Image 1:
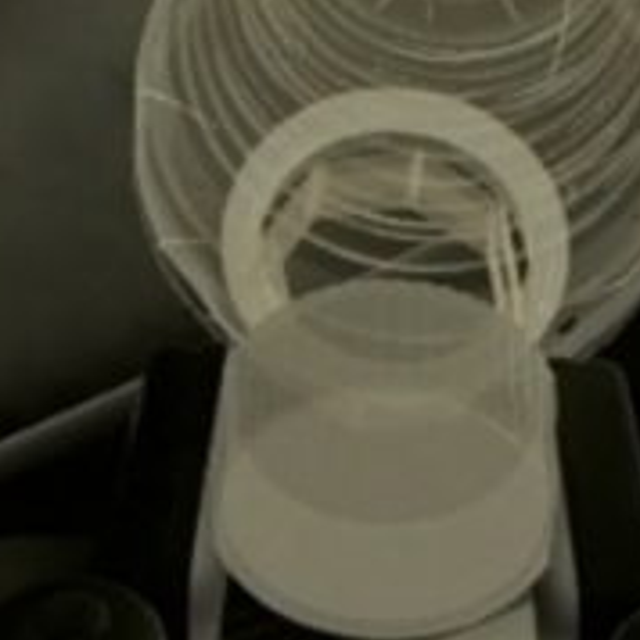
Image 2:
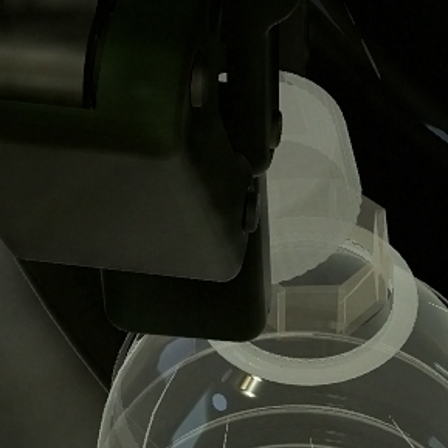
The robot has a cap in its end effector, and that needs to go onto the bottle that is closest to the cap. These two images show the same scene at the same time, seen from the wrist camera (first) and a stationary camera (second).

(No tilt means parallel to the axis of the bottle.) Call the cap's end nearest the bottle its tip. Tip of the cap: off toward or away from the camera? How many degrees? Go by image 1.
Toward, 9°
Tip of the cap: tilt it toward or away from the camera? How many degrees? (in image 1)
Away, 9°
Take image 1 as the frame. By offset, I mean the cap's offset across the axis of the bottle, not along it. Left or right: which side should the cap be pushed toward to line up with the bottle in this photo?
left
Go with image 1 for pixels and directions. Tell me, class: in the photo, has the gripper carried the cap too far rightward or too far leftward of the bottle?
It has carried it too far rightward.
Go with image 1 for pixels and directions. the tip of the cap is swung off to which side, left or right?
left
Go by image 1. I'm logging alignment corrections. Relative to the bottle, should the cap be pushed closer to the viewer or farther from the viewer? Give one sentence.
It should be pushed closer to the viewer.
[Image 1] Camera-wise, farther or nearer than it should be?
Farther
